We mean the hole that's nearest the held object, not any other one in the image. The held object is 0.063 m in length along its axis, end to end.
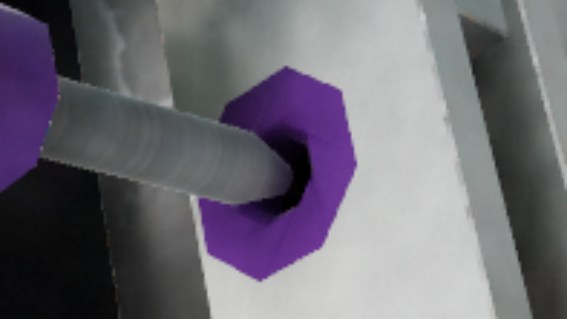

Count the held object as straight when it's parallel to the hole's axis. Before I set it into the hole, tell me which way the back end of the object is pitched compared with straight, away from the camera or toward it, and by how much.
Away from the camera by 2°
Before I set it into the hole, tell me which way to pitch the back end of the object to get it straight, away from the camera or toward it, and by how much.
Toward the camera by 2°
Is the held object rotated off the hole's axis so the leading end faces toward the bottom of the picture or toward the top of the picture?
Up
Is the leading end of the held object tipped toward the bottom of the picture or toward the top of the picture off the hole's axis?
Up
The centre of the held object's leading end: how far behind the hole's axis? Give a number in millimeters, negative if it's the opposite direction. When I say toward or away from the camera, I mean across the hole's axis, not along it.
-3
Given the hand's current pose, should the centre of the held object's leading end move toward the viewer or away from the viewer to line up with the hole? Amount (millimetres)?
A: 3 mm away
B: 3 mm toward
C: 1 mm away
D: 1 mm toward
A
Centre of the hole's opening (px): (272, 173)
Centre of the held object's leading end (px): (283, 179)
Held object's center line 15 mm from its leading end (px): (143, 141)
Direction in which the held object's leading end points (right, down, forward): [0.70, 0.11, 0.70]
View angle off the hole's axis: 46°
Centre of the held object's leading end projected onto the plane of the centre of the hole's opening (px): (292, 182)
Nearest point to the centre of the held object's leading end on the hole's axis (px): (263, 170)
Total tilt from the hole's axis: 4°
